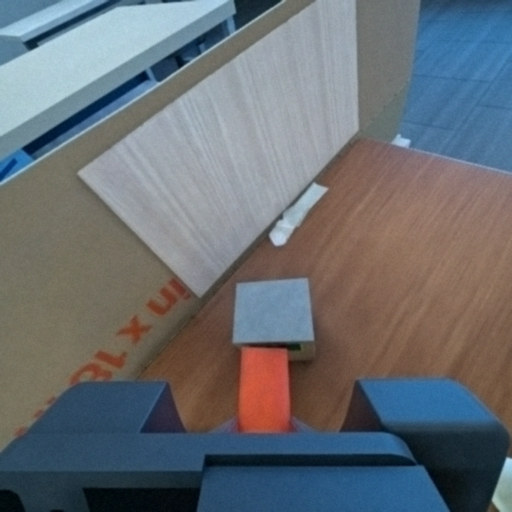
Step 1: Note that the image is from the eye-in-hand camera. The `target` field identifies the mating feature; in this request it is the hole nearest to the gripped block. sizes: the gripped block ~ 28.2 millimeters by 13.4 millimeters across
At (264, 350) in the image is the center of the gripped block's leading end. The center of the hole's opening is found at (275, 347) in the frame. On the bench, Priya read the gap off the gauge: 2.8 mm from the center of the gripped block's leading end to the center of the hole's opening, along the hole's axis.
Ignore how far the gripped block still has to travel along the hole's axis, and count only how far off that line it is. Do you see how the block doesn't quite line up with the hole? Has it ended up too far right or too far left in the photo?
It's ended up too far left.
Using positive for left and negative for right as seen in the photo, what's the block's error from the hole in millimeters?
+7.4 mm
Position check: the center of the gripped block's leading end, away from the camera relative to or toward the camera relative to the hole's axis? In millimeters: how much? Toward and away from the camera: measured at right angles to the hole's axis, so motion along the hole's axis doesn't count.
Unclear from this view: probably between 14.0 mm toward and 1.0 mm toward. I'd look again from closer, or from another side.
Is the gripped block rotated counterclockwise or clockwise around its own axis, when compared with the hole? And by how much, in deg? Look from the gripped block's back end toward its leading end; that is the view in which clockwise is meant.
clockwise, 13°
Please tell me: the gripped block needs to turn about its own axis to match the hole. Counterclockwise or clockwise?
counterclockwise
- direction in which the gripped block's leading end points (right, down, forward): [0.02, -0.83, 0.55]
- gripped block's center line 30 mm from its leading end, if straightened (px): (264, 404)
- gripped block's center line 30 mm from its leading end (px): (263, 404)
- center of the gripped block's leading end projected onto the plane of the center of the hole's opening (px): (264, 345)
